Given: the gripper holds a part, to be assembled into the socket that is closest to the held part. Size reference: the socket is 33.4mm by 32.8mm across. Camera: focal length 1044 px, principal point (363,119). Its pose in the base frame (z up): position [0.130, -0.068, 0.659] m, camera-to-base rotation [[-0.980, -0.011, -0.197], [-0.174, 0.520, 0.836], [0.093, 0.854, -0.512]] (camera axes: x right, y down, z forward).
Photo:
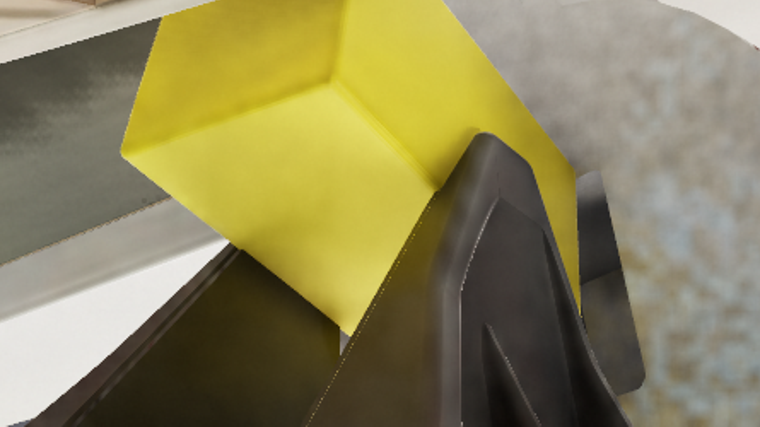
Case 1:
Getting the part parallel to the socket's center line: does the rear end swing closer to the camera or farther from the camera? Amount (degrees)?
farther, 7°
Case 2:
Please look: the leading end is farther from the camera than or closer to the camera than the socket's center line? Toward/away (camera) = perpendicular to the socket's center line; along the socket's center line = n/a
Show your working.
Leading end at (490,273), socket at (532,307)
Gap along the axis ≈ 7.7 mm
Pushed straight in, it lands at (524,283)
Its miss has a component of 13.5 px farther from the camera
Scale that way ≈ 5.02 px/mm
Offset = 13.5 / 5.02 = 2.7 mm
Final answer: farther
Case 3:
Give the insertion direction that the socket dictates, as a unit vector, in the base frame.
[-0.86, 0.51, 0.00]
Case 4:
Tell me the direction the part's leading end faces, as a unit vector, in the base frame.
[-0.67, 0.71, 0.21]
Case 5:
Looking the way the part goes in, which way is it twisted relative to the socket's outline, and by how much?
Clockwise, 2°
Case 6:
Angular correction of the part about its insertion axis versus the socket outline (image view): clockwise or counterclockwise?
counterclockwise
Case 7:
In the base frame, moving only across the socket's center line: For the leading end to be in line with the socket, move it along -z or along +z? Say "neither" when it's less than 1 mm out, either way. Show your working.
Move down in the image ≈ 3.3 mm, along [0.27, 0.44, 0.86]
Move farther from the camera ≈ -2.7 mm, along [0.44, 0.73, -0.52]
z: 3.3 × 0.86 + -2.7 × -0.52 = 4.2 mm
Final answer: +z
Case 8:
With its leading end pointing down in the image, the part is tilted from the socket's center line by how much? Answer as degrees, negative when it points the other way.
19
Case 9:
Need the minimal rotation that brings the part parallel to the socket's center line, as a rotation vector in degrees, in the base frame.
[-6, -11, 15]
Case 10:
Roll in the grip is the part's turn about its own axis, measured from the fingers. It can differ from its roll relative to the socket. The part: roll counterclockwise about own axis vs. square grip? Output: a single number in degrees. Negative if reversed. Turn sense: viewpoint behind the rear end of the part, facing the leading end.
-1
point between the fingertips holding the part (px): (389,183)
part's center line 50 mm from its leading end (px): (288,76)
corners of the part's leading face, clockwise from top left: (413,215), (577,169), (584,345), (401,381)
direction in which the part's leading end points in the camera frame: [0.55, 0.56, 0.62]
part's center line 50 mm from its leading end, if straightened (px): (206,194)
